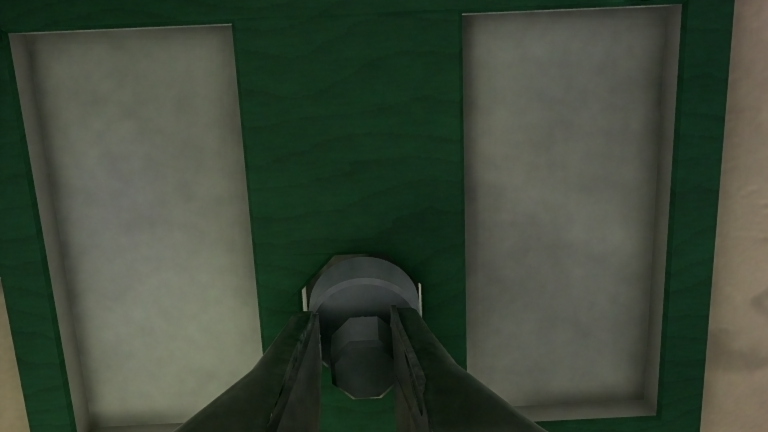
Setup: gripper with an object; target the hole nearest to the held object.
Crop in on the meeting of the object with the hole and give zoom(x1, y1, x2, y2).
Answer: zoom(260, 170, 500, 410)
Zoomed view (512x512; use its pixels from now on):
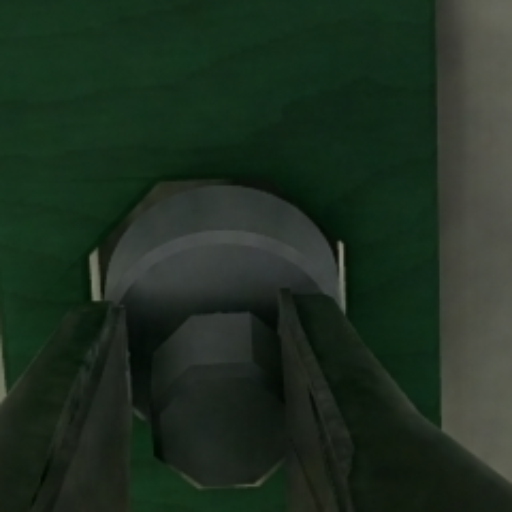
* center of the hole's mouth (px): (218, 302)
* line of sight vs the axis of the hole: 22°
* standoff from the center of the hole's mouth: 3 mm
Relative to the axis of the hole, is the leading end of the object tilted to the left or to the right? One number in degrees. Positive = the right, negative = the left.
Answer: -1
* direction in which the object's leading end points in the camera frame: [-0.04, -0.37, 0.93]
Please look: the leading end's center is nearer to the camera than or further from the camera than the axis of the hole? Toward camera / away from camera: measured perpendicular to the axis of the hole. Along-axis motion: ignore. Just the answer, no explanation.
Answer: nearer
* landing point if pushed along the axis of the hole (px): (222, 277)
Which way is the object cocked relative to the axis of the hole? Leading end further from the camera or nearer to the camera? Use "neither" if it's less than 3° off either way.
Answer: nearer
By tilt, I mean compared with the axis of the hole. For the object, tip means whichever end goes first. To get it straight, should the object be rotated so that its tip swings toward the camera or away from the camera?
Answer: Away from the camera
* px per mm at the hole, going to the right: 8.7
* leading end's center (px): (222, 286)
